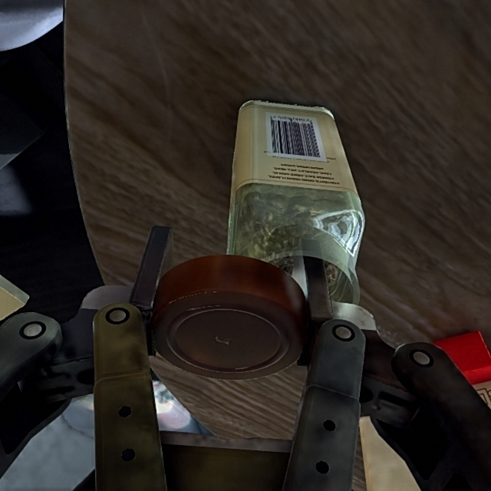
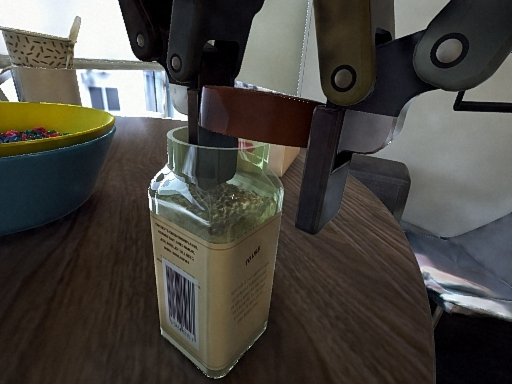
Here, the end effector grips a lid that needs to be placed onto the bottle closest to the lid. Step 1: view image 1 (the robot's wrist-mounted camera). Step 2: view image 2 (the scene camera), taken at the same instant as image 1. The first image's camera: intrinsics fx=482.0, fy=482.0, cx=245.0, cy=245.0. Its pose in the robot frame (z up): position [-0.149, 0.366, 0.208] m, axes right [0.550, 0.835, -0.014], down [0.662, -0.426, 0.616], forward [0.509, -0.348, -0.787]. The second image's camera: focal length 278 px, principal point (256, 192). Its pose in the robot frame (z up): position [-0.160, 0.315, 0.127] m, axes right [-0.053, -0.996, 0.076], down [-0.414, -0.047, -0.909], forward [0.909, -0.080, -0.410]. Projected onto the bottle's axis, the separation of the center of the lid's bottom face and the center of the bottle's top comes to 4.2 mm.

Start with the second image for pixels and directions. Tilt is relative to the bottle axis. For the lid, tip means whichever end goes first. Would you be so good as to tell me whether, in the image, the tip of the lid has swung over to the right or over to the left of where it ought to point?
It has swung 4.7° over to the left.
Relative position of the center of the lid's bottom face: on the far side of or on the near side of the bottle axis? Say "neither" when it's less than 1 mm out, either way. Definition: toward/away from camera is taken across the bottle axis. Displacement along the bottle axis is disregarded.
near side
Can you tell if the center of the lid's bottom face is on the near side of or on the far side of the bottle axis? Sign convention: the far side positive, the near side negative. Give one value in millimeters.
-12
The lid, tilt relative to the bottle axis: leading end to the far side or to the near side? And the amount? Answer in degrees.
6.1 degrees to the near side
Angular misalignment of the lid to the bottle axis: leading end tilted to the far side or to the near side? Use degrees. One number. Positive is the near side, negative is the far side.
6.1
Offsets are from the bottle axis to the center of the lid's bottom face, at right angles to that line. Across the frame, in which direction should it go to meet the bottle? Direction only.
left
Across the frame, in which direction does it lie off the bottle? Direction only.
right
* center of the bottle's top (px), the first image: (295, 299)
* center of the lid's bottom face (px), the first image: (230, 306)
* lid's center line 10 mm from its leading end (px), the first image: (228, 334)
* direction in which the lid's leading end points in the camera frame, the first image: [0.03, -0.72, 0.70]
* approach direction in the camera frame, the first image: [0.01, -0.62, 0.79]
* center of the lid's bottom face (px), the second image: (265, 134)
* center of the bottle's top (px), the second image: (220, 135)
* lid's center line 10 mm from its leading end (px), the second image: (270, 103)
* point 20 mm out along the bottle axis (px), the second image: (221, 78)
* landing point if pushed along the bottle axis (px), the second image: (264, 146)
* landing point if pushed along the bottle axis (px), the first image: (230, 296)
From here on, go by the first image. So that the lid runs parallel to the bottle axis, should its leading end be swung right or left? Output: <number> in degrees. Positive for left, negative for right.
1.0
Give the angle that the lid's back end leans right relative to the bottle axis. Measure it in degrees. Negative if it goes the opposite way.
-1.0
